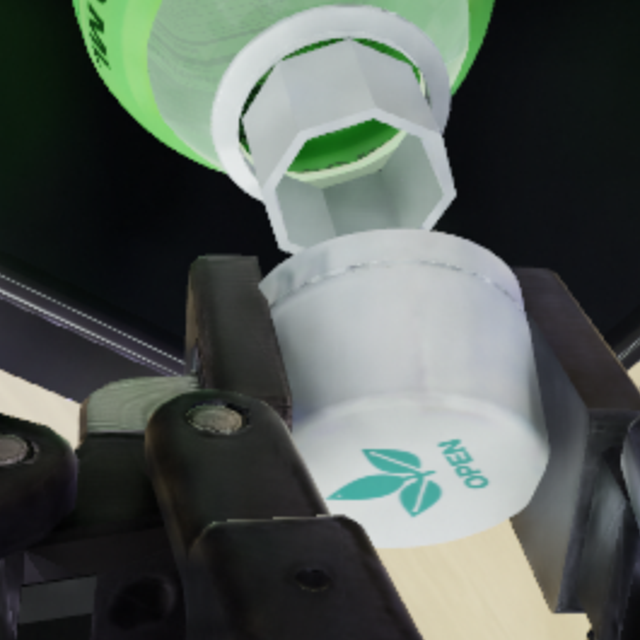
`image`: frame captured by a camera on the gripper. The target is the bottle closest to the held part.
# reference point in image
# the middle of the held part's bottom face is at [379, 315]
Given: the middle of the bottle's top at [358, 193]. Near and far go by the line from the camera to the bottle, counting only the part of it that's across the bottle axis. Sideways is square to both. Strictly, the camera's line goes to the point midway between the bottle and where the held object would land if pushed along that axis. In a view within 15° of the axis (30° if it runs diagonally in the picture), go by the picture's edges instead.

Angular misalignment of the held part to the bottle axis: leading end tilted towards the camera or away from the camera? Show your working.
If it were straight, the held part would be seen about 41° from end-on
It's seen about 53° from end-on
Its tail end leans 53 - 41 = 12° away from the camera, so its leading end points towards the camera
Answer: Towards
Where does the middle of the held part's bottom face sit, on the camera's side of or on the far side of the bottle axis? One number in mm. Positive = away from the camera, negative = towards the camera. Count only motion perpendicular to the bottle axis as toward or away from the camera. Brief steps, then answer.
Leading end at [379, 315], bottle at [358, 193]
Gap along the axis ≈ 27.2 mm
Pushed straight on, it lands at [334, 176]
Its miss has a component of 24.0 px towards the camera
Scale that way ≈ 6.56 px/mm
Offset = 24.0 / 6.56 = 3.7 mm
Answer: -3.7
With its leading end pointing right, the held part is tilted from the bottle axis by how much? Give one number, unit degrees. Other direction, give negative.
+9
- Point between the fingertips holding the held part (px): [363, 337]
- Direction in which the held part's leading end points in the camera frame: [0.03, -0.78, 0.62]
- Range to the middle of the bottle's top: 18.8 cm
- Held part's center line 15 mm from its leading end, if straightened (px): [410, 408]
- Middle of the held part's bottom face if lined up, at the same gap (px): [406, 333]
